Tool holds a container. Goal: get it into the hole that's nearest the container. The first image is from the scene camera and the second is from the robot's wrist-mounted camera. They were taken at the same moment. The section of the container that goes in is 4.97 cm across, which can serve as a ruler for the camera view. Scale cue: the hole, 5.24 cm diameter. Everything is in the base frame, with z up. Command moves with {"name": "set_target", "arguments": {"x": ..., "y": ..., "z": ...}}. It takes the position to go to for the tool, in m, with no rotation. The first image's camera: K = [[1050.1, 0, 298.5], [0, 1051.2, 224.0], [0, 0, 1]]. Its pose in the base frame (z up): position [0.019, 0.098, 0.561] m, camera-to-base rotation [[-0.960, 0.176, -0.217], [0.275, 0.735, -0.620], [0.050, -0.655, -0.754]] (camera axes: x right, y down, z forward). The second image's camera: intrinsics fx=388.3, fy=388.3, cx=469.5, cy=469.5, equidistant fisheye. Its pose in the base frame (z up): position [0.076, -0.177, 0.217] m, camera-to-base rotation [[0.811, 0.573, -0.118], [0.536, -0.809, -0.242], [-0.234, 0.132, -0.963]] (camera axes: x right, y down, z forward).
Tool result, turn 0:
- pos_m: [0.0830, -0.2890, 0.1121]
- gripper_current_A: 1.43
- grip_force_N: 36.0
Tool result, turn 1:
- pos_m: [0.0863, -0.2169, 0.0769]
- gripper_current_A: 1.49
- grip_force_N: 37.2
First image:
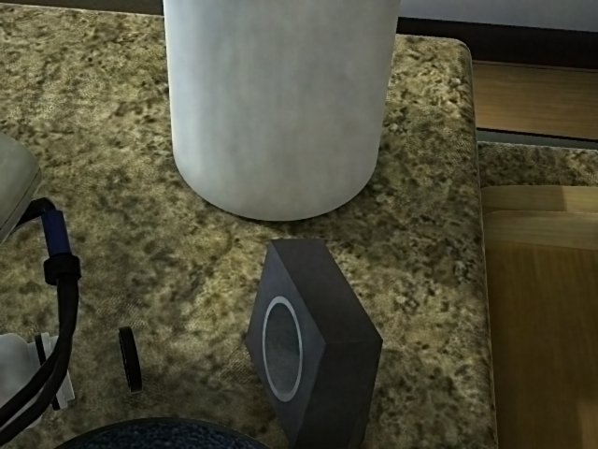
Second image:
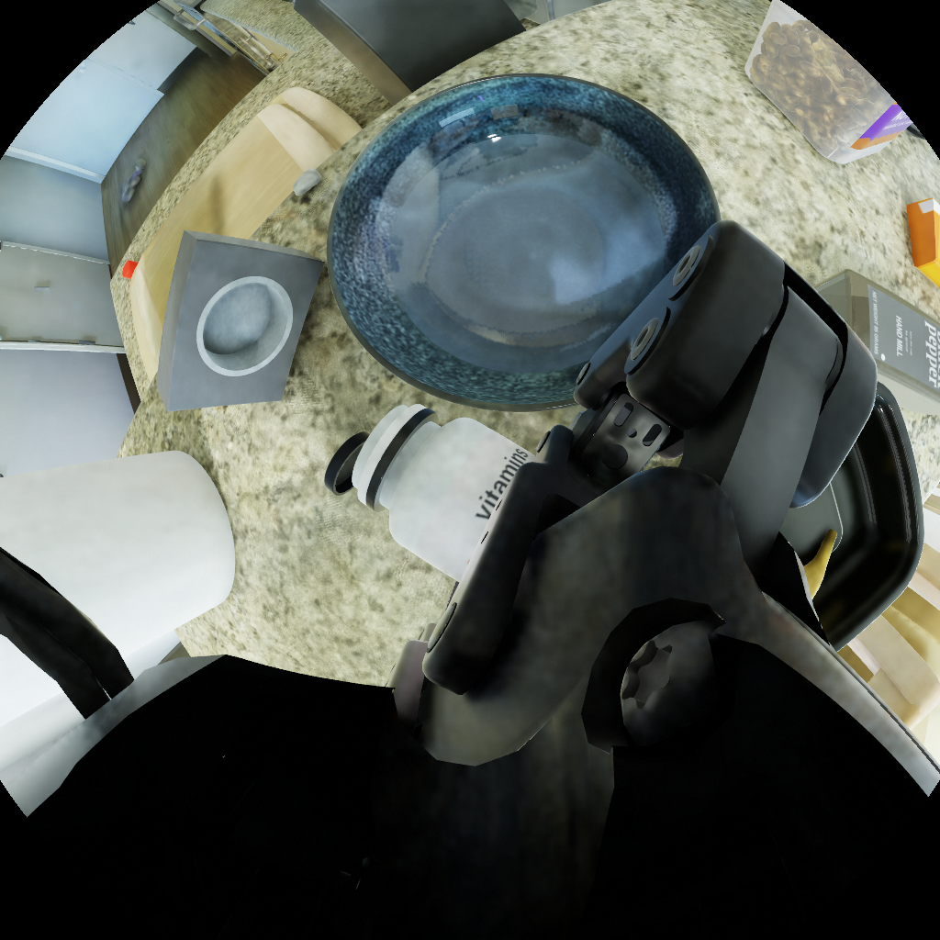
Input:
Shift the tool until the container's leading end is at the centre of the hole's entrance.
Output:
{"name": "set_target", "arguments": {"x": -0.0321, "y": -0.2197, "z": 0.0475}}
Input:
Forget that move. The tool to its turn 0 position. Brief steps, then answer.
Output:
Now at [0.0863, -0.2169, 0.0769]
Move by [-0.0033, -0.0721, 0.0352]
x: 0.0863 - 0.0033 = 0.0830
y: -0.2169 - 0.0721 = -0.2890
z: 0.0769 + 0.0352 = 0.1121
=> {"name": "set_target", "arguments": {"x": 0.0830, "y": -0.2890, "z": 0.1121}}
